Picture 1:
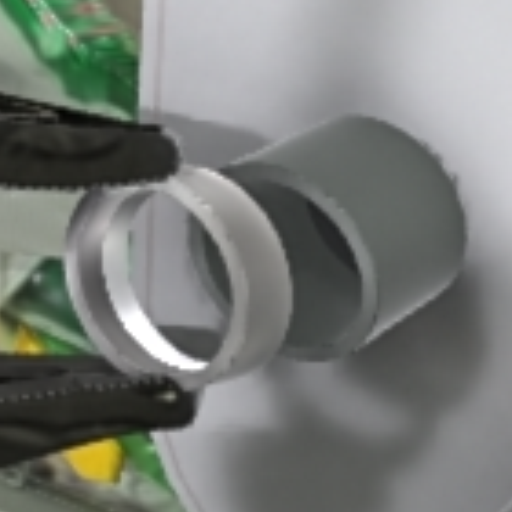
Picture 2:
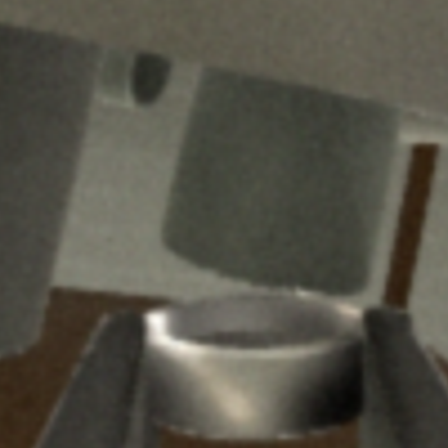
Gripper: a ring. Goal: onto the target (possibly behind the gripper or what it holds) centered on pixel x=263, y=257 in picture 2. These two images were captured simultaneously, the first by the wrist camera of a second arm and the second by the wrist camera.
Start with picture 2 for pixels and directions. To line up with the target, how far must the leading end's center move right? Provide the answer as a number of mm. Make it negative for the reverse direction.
-0.4

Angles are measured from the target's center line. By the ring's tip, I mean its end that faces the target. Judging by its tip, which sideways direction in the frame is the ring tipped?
Left

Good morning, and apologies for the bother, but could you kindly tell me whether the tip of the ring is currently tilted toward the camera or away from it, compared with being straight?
Away

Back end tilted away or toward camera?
toward

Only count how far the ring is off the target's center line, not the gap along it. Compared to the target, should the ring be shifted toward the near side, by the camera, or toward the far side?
Toward the far side, 7.4 mm.

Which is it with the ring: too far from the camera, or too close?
Too close to the camera, 7.4 mm.
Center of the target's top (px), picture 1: (281, 266)
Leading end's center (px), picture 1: (202, 275)
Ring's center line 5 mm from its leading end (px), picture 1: (171, 280)
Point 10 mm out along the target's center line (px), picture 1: (230, 295)
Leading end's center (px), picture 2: (254, 319)
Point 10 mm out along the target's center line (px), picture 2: (245, 340)
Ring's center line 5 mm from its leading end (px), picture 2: (254, 367)
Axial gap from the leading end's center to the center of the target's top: 5.1 mm
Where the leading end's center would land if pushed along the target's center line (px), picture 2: (263, 274)
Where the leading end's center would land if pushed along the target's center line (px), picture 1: (229, 260)
